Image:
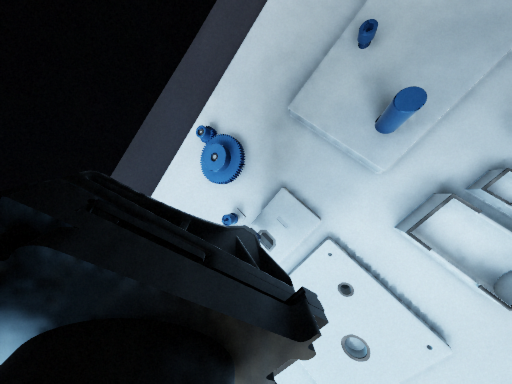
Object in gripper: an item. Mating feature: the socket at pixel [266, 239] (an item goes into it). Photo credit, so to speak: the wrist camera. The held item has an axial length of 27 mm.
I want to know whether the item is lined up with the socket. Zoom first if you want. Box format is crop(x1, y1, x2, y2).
crop(200, 180, 300, 280)
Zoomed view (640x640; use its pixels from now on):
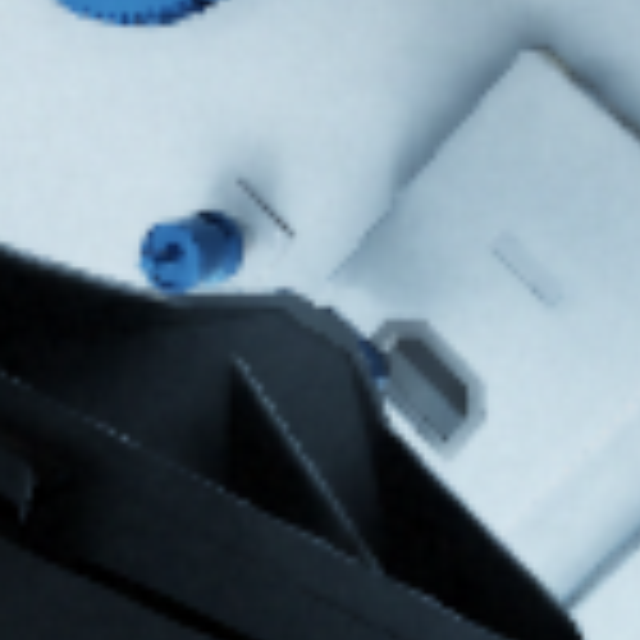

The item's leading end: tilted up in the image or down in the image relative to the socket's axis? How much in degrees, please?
Unclear from this view: probably between 27.0° up and 10.0° down. A closer look or another angle would help.

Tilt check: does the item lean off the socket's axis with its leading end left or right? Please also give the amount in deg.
Unclear from this view: somewhere between 17.0° left and 20.0° right. A closer look or another angle would help.

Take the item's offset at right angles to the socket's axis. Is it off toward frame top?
Yes

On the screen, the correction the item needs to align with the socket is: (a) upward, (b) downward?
(b) downward

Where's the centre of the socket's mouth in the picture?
(424, 381)

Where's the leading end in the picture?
(345, 348)

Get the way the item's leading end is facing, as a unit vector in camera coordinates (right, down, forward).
[0.42, 0.07, 0.91]

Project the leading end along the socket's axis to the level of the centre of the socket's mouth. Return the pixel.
(374, 331)
